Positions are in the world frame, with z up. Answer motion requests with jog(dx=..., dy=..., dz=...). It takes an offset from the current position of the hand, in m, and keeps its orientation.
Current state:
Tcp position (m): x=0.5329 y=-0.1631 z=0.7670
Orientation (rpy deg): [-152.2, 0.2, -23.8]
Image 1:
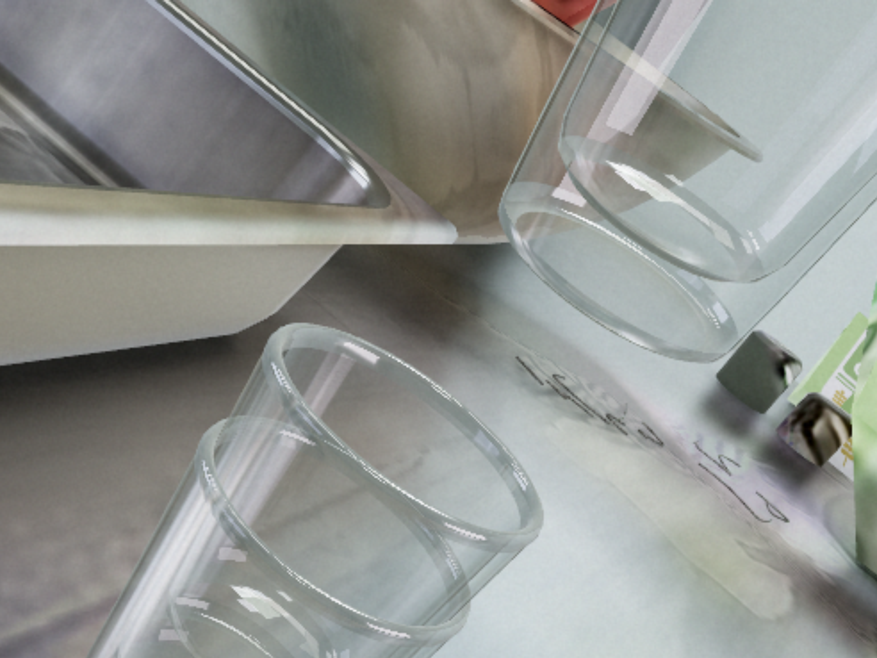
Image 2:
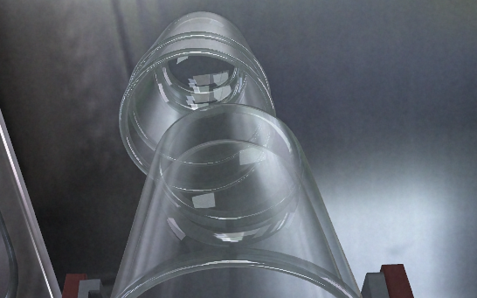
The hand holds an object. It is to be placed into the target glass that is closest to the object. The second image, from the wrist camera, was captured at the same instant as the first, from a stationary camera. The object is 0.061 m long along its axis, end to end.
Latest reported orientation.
[-152.2, 0.2, -23.8]
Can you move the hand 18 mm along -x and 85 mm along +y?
jog(dx=-0.0180, dy=0.0850, dz=0.0000)
